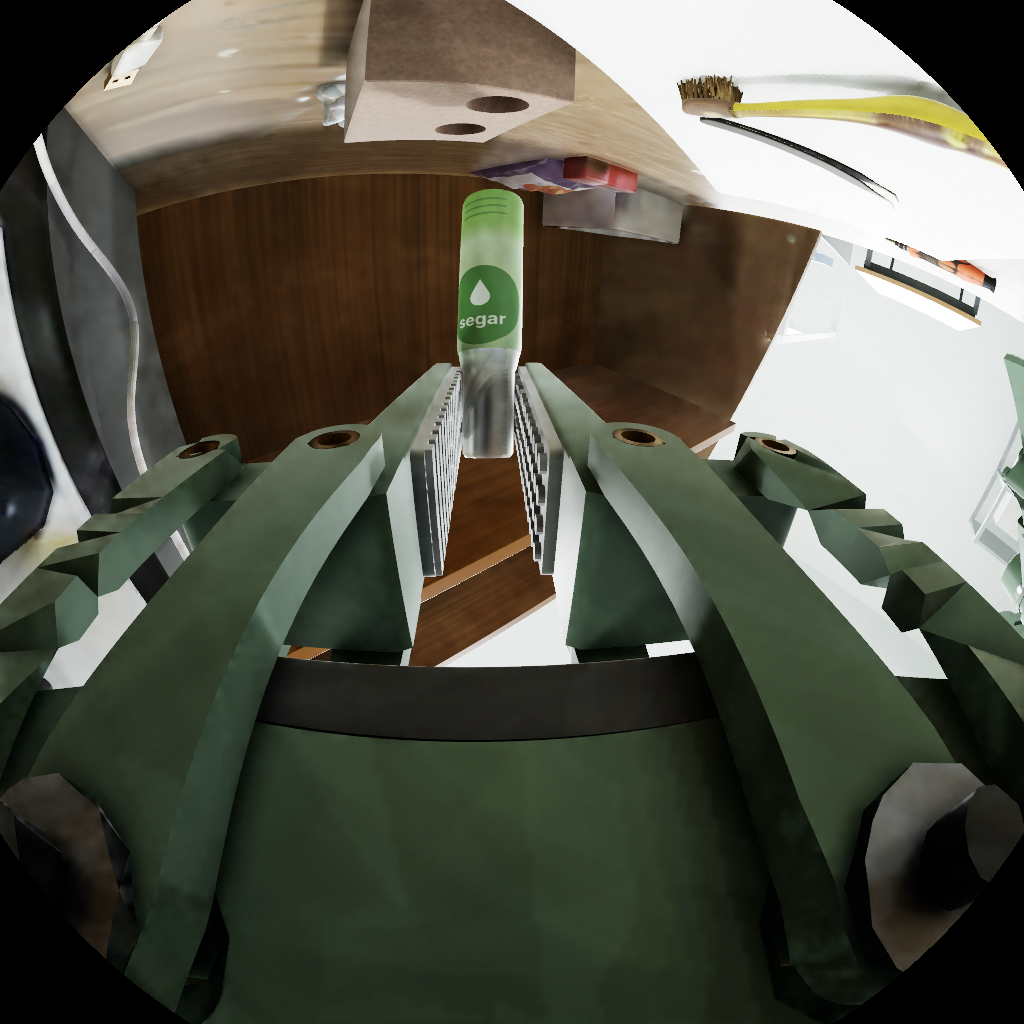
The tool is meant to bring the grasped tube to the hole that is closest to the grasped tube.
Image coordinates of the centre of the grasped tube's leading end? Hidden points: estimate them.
[493, 201]
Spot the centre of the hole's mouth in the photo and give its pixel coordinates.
[497, 105]
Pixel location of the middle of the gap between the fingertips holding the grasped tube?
[488, 404]
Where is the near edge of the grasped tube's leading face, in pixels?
[493, 186]
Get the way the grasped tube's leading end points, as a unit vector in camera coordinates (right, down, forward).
[0.00, -0.98, -0.19]
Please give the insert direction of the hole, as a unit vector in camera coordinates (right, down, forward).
[0.03, -0.79, -0.61]
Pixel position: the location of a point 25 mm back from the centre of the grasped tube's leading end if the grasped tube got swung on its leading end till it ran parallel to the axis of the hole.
[491, 273]
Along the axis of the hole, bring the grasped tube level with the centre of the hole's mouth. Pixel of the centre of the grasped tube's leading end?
[496, 97]
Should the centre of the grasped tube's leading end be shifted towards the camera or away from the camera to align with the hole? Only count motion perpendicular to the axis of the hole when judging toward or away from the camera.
away
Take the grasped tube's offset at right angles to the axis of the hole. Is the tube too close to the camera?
Yes.
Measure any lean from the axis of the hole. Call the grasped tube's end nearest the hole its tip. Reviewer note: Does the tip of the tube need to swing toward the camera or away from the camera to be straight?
The tip needs to swing 27° toward the camera.
